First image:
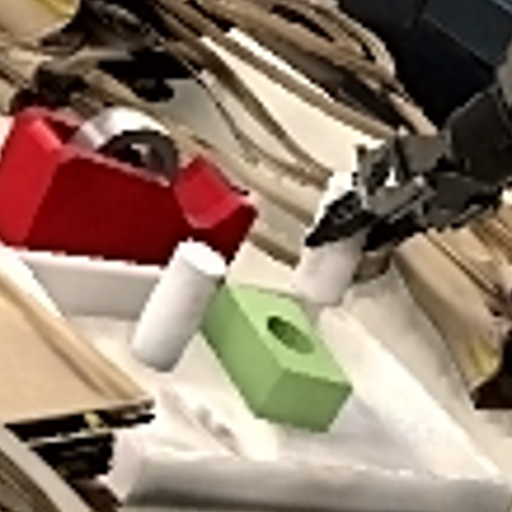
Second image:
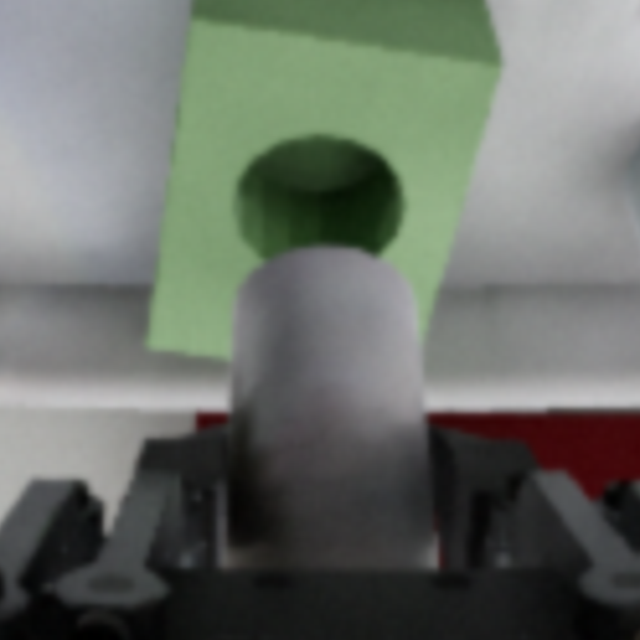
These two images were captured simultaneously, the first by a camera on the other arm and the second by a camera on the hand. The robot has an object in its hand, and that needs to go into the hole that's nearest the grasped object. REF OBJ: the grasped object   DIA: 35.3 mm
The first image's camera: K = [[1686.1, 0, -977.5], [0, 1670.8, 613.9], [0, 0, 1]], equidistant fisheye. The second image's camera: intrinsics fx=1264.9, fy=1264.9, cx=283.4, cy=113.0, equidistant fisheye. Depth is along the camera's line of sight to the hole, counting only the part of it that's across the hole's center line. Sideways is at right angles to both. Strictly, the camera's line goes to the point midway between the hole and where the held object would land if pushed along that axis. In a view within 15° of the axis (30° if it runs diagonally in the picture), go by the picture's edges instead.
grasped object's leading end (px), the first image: x=316, y=295
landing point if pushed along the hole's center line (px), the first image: x=291, y=338
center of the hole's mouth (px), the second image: x=319, y=208
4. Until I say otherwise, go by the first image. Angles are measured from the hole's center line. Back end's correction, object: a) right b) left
a
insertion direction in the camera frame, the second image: [0.01, -0.52, 0.86]
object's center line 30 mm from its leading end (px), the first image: x=332, y=252
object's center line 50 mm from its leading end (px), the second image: x=329, y=518
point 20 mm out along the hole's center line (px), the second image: x=319, y=264
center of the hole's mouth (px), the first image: x=290, y=335
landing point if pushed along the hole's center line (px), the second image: x=322, y=198
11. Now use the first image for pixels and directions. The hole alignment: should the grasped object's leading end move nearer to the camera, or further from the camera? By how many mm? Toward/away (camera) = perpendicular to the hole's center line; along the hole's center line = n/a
further, 2.0 mm
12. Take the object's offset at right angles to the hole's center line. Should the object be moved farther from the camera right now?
Yes
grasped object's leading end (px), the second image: x=324, y=300
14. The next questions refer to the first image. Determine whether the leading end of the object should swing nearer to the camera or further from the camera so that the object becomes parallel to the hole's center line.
further
